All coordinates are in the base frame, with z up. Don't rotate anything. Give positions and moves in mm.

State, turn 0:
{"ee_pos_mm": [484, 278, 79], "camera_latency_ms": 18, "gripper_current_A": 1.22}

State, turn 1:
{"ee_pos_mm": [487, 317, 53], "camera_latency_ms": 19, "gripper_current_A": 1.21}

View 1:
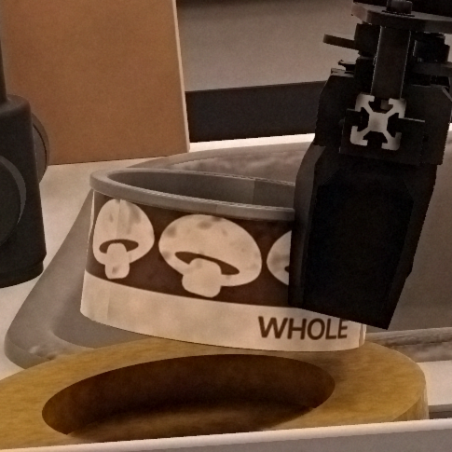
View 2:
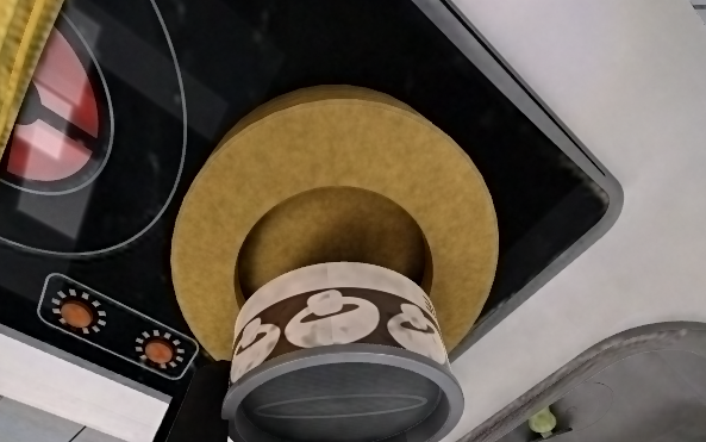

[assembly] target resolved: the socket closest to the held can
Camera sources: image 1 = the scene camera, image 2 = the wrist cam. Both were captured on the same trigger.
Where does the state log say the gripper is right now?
[487, 317, 53]

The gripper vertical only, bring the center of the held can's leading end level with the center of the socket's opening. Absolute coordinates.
[487, 317, 39]

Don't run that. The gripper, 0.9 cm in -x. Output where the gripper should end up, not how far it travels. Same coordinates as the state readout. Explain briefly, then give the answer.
Now at [487, 317, 53]
Move by [-9, 0, 0]
x: 487 - 9 = 478
y: 317 + 0 = 317
z: 53 + 0 = 53
Answer: [478, 317, 53]

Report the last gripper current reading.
1.21 A
